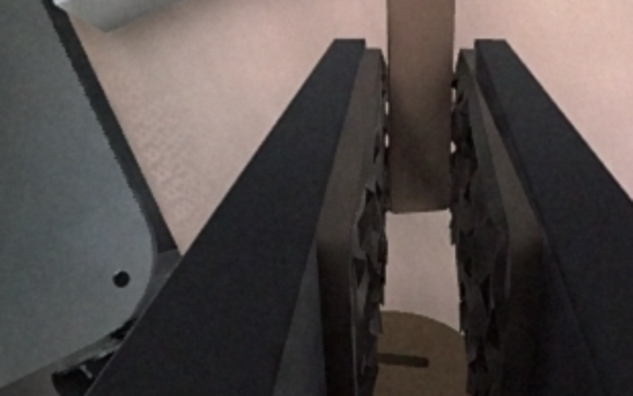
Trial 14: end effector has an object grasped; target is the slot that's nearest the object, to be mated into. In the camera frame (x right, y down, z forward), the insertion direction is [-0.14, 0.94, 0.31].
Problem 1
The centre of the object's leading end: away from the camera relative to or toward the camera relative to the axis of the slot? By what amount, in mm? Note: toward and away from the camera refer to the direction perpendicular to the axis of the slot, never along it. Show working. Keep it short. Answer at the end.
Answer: Leading end at (419, 211), slot at (399, 360)
Gap along the axis ≈ 24.2 mm
Pushed straight in, it lands at (398, 357)
Its miss has a component of 1.9 px away from the camera
Scale that way ≈ 4.16 px/mm
Offset = 1.9 / 4.16 = 0.5 mm
Answer: Away, 0.5 mm
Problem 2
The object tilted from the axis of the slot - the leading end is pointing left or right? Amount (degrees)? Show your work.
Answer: Leading end at (419, 211)
20 mm back along its center line: (420, 69)
If it were straight, that would be at (440, 69)
The difference has a component of 19.2 px left
At about 7.82 px/mm, that's 19.2 / 7.82 = 2.5 mm
Its back end leans asin(2.5 / 20) = 7° that way, so its leading end points right
Answer: Right, 7°
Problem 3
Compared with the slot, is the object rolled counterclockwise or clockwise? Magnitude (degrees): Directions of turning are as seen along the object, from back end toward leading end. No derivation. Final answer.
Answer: Counterclockwise, 8°
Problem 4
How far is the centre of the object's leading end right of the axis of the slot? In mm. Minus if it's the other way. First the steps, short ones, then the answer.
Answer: Leading end at (419, 211), slot at (399, 360)
Gap along the axis ≈ 24.2 mm
Pushed straight in, it lands at (398, 357)
Its miss has a component of 1.9 px left
Scale that way ≈ 6.64 px/mm
Offset = 1.9 / 6.64 = 0.3 mm
Answer: -0.3
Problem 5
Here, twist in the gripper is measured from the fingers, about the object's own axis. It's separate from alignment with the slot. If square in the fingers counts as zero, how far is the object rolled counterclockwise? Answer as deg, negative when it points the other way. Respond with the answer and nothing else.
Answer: 8
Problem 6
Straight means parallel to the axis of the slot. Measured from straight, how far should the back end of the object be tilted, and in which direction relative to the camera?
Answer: 2°, away from the camera
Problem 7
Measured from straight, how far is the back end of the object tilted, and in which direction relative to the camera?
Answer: 2°, toward the camera
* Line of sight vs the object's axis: 65°
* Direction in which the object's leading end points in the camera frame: [-0.01, 0.94, 0.35]
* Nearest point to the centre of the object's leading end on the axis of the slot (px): (421, 213)
